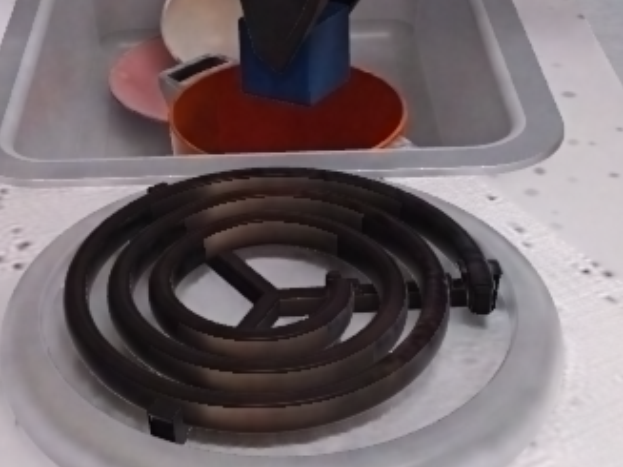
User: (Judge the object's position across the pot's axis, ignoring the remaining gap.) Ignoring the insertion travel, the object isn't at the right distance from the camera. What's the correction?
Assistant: Move it farther from the camera.

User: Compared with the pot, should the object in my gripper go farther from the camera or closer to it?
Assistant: It should go farther from the camera.

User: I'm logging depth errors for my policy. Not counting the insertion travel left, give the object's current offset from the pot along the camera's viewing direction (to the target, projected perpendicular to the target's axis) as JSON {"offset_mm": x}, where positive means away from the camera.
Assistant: {"offset_mm": -4.8}

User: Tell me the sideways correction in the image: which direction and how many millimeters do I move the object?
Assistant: Left, 3.5 mm

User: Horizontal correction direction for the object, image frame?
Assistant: left

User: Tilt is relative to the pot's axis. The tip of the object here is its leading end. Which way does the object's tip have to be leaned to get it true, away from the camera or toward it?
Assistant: Away
